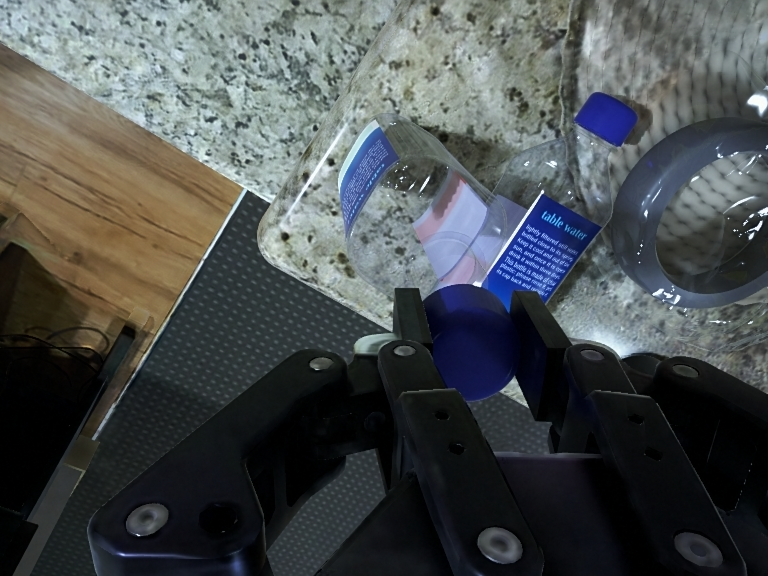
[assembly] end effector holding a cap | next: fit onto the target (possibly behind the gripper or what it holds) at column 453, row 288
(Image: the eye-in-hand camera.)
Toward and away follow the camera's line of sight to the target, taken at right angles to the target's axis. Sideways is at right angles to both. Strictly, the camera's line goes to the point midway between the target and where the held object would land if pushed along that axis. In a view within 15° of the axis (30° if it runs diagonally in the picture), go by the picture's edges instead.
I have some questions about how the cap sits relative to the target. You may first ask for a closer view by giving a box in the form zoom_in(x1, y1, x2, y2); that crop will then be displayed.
zoom_in(360, 200, 540, 380)
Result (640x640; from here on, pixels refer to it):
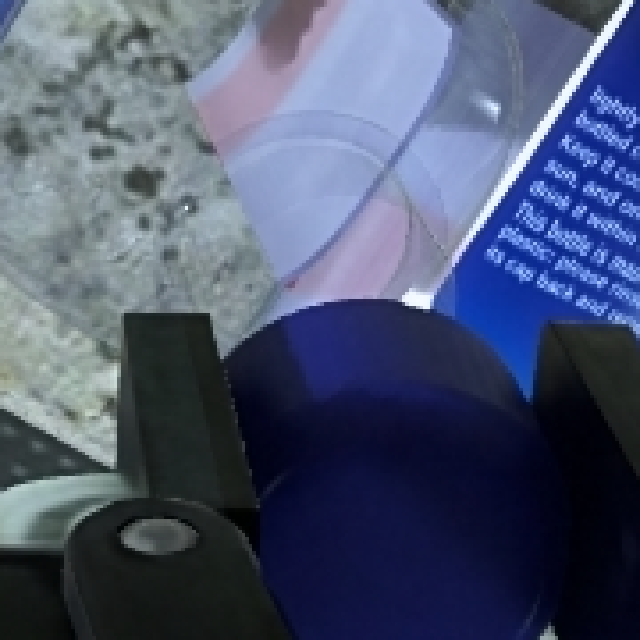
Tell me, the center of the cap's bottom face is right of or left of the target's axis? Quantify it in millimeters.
left, 4.1 mm
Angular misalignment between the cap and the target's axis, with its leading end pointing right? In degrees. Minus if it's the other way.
3
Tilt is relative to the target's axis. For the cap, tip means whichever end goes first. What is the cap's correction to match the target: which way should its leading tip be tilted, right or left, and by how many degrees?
Left, 3 degrees
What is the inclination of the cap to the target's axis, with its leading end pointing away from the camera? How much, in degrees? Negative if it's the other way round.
5
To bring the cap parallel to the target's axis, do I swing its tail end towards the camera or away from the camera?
away
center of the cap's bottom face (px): [354, 458]
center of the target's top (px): [331, 313]
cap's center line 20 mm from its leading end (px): [394, 579]
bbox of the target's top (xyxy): [205, 196, 456, 423]
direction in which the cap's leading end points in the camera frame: [-0.03, -0.40, 0.91]
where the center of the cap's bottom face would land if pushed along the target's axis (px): [293, 330]
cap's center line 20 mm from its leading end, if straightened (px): [415, 588]
